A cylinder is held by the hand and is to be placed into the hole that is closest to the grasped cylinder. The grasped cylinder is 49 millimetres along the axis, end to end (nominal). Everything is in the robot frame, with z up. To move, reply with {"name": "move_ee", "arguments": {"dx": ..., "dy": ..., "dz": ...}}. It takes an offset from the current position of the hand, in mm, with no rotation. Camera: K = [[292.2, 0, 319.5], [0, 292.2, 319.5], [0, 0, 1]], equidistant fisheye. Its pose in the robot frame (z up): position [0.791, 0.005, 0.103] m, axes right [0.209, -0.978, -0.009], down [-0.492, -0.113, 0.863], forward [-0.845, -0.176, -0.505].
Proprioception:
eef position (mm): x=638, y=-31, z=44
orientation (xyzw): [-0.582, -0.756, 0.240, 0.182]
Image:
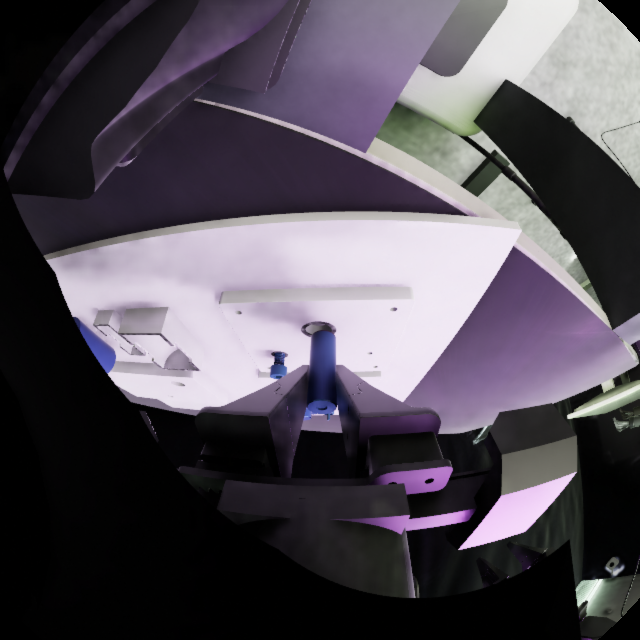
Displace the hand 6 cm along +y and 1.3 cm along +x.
{"name": "move_ee", "arguments": {"dx": 13, "dy": 60, "dz": 0}}
